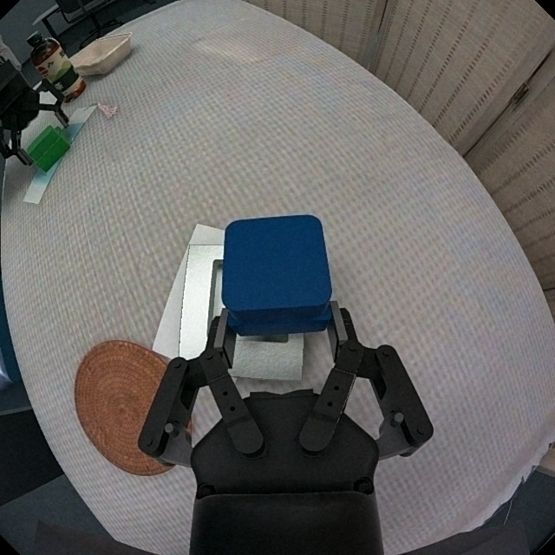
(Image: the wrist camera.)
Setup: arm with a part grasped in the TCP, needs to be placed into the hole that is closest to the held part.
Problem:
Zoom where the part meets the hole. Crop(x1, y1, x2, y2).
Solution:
crop(160, 170, 400, 410)
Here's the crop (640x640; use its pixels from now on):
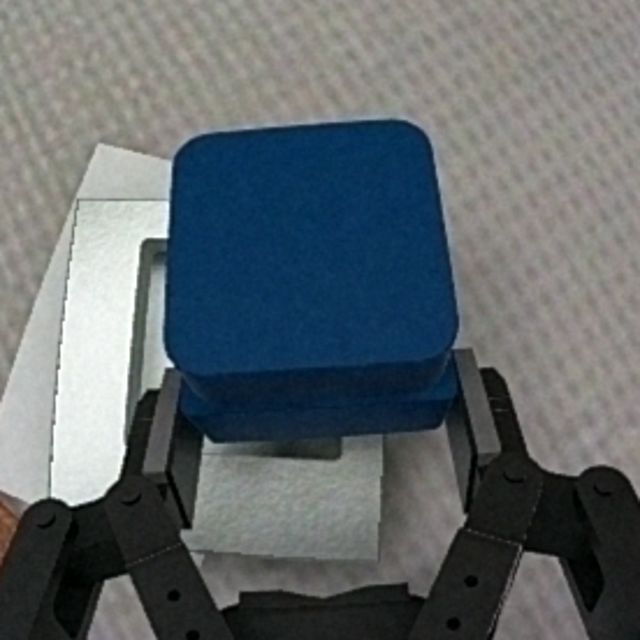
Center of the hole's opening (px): [236, 346]
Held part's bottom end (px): [318, 327]
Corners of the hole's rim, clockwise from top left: [141, 237], [351, 245], [341, 462], [122, 447]
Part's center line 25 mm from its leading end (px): [313, 291]
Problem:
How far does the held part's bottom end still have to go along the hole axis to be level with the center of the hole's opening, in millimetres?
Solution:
Can't tell exactly when looking along the axis: roughly 2 to 25 mm. A look from the side would help.
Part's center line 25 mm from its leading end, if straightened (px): [317, 312]
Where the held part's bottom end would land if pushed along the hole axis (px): [319, 336]
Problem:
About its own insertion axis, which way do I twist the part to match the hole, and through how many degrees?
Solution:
Clockwise, through 6 degrees.
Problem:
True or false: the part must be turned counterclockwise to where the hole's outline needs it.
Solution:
False
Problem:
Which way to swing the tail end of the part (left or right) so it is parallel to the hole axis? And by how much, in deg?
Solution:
Right, 2°
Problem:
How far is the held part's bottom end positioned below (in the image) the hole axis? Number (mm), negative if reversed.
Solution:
-3
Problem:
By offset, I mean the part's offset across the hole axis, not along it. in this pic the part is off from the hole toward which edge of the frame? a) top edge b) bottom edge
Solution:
a
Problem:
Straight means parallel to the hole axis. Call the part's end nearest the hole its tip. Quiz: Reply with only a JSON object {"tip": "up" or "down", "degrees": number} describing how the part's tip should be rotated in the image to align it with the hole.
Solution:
{"tip": "up", "degrees": 13}
